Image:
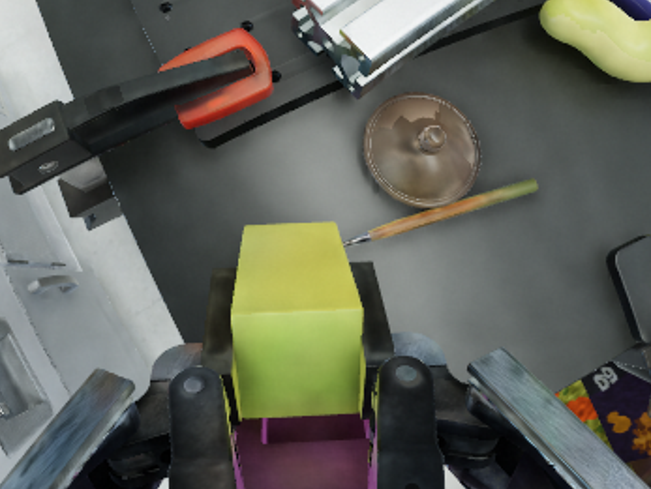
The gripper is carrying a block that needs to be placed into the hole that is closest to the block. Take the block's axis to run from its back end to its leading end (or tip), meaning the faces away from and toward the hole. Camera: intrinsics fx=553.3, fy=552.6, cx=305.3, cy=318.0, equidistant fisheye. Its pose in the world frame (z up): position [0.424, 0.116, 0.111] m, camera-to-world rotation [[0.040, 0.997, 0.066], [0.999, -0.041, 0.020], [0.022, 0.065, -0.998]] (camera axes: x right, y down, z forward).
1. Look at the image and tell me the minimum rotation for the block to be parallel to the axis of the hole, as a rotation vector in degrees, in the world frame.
[0, 6, 0]
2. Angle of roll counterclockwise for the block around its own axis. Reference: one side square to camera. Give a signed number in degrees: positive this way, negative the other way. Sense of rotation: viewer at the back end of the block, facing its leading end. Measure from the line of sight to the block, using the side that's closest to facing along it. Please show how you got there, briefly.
Across its leading end, its midline runs from (246,355) to (346,350)
Square to the camera, that would run from (246,354) to (346,350)
So it's rolled about 1° counterclockwise
Answer: 1
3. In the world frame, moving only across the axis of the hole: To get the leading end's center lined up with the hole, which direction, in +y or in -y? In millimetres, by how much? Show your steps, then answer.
Move right ≈ 4.9 mm, along [0.01, 1.00, 0.02]
Move away from the camera ≈ 0.5 mm, along [-0.51, 0.02, -0.86]
y: 4.9 × 1.0 + 0.5 × 0.02 = 4.9 mm
Answer: +y, 4.9 mm
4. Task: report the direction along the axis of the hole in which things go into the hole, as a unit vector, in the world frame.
[0.86, 0.00, -0.51]
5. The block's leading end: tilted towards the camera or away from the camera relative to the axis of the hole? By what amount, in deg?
Towards, 6°
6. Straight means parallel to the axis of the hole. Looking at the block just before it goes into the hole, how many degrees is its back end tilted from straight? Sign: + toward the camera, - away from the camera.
-6°
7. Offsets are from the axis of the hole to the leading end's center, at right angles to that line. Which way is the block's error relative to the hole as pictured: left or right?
Left
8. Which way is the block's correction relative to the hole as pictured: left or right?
Right
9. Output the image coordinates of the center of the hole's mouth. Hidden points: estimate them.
(313,365)
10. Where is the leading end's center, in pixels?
(296,352)
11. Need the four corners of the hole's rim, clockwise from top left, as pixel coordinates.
(264,311), (351,307), (377,437), (261,443)
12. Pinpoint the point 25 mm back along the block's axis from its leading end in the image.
(293,274)
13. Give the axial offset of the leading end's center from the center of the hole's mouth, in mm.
5.5 mm
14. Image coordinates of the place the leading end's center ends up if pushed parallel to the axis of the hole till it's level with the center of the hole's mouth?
(296,367)
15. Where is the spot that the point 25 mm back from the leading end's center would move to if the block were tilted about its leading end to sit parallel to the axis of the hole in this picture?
(293,279)
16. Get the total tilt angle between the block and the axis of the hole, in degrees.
6°
